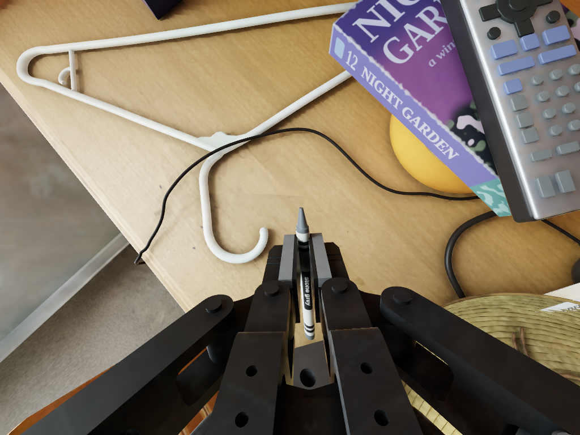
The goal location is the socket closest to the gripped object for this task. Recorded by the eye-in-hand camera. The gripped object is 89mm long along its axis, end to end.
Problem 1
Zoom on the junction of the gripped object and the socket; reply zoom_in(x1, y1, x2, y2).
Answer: zoom_in(240, 260, 390, 410)
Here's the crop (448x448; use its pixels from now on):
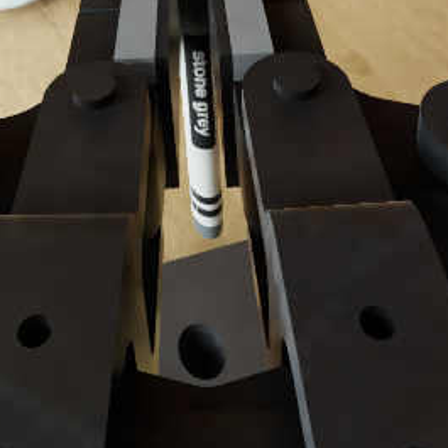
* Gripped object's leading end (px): [208, 225]
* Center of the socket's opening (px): [201, 350]
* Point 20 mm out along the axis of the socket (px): [195, 282]
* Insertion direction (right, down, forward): [0.08, 0.93, 0.37]
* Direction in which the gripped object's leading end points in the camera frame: [0.09, 0.88, 0.47]

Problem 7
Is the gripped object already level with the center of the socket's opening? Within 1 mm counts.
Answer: No
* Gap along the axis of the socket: 24.7 mm
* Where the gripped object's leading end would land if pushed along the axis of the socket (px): [214, 308]

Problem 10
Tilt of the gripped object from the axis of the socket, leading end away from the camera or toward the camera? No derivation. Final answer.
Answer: Away

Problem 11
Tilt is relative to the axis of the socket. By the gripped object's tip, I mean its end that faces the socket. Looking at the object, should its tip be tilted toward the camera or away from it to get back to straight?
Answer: toward

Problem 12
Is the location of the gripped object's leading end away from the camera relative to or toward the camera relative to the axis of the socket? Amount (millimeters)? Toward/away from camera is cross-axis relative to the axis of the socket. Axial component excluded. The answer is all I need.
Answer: 9.3 mm away
